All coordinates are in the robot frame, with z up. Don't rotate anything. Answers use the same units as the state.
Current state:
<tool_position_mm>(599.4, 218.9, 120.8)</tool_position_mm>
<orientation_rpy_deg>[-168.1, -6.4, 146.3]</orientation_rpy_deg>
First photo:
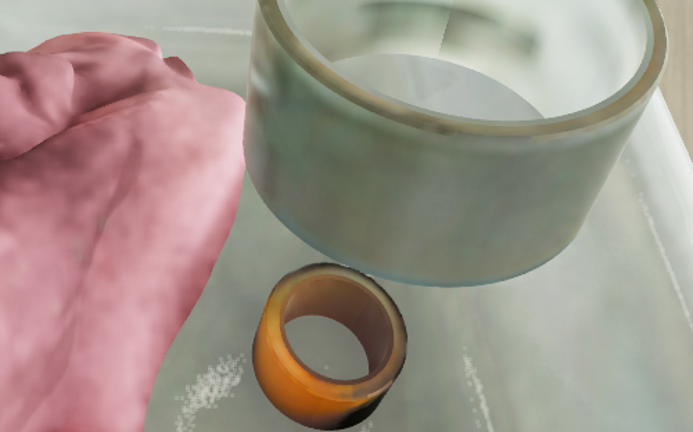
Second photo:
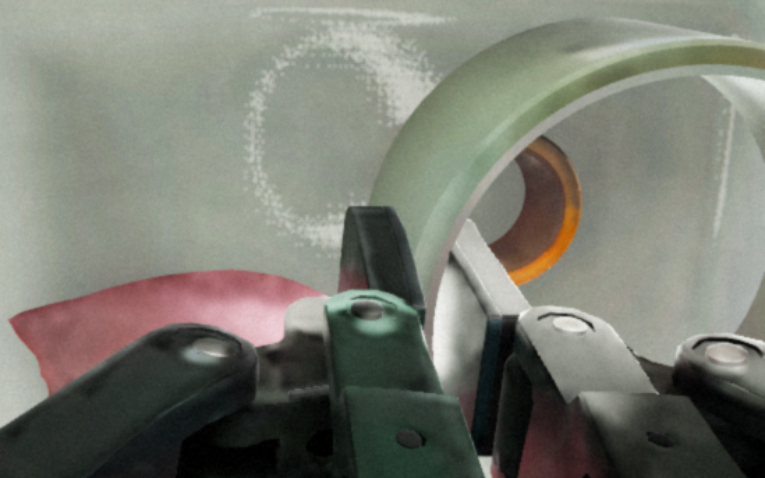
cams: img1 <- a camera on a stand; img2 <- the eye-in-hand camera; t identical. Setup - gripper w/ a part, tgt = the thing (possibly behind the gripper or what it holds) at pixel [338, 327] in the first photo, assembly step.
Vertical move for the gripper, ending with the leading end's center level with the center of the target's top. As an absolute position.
(599.4, 218.9, 50.7)
